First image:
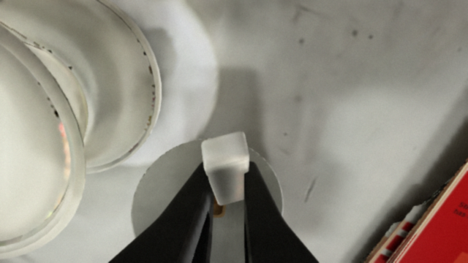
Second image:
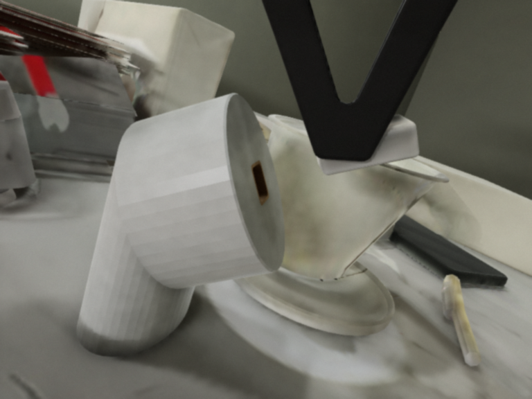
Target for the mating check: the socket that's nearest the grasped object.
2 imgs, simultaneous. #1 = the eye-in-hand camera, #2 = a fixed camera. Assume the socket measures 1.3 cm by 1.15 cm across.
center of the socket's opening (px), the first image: [206, 200]
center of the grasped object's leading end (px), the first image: [229, 191]
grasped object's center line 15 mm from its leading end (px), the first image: [226, 169]
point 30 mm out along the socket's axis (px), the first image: [195, 163]
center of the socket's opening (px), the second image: [260, 182]
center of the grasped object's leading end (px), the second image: [315, 156]
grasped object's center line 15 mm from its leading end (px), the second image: [367, 143]
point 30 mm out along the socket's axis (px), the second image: [351, 160]
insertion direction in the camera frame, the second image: [-0.95, 0.21, 0.23]
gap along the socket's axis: 20.3 mm
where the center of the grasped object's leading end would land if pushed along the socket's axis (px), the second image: [249, 171]
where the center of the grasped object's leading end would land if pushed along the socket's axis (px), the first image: [233, 214]

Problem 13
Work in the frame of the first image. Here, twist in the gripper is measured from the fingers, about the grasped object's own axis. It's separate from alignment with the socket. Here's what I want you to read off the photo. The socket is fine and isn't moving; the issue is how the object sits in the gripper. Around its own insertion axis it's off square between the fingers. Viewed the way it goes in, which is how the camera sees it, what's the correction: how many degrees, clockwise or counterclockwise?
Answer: 11 degrees clockwise

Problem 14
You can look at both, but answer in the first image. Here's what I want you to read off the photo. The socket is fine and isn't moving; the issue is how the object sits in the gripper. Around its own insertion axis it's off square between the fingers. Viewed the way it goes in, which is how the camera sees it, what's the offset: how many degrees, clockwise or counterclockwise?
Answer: 11 degrees counterclockwise

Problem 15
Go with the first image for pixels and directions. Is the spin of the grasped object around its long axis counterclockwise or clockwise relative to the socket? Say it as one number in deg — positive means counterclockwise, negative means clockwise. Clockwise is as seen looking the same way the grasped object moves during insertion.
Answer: 13

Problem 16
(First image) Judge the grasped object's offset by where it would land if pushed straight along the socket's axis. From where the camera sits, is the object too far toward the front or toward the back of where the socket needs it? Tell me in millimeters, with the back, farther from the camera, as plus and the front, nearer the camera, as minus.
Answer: -7.8 mm

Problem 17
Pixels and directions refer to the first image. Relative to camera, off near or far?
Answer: Near

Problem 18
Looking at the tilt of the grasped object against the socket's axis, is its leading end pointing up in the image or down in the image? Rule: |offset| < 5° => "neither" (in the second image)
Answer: neither

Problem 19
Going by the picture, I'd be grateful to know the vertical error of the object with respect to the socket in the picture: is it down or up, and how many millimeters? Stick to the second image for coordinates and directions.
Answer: Up, 3.9 mm

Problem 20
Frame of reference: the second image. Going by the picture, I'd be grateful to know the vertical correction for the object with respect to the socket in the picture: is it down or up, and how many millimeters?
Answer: Down, 3.9 mm
